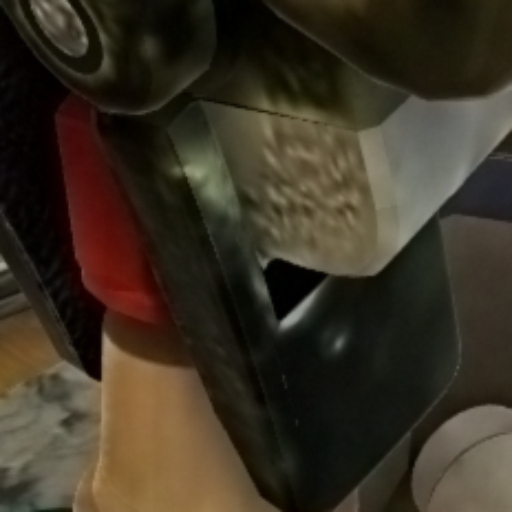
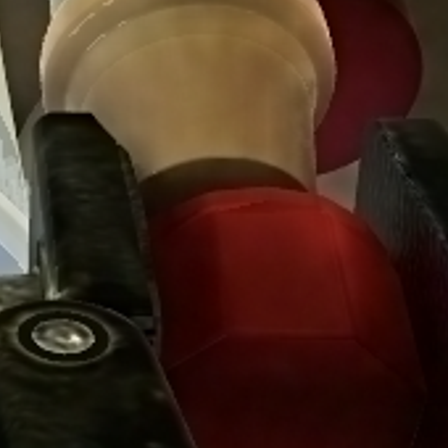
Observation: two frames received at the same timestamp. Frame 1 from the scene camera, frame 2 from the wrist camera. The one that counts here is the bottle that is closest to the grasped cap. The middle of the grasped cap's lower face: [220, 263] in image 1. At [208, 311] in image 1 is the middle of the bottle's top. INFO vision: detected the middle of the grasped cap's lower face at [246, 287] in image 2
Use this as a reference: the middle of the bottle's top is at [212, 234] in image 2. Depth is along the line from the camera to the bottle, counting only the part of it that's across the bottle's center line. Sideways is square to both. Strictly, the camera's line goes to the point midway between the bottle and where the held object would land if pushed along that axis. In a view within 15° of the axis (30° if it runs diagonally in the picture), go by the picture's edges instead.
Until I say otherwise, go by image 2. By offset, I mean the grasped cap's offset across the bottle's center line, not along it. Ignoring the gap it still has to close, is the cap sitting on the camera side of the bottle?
No
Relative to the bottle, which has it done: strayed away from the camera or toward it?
away
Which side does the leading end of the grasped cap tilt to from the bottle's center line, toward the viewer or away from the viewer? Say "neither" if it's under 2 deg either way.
neither
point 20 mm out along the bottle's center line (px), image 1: [182, 63]
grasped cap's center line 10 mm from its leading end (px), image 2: [262, 383]
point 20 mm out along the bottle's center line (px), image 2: [244, 430]
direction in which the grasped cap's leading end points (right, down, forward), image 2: [-0.02, -0.65, 0.76]
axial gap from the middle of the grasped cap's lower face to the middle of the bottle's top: 1.9 mm
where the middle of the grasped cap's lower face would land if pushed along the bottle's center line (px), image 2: [243, 270]
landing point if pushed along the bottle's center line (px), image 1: [221, 283]
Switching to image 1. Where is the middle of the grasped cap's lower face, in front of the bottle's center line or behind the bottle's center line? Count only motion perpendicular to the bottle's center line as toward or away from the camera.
behind
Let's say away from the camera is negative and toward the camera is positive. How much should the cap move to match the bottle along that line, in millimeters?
+5.1 mm
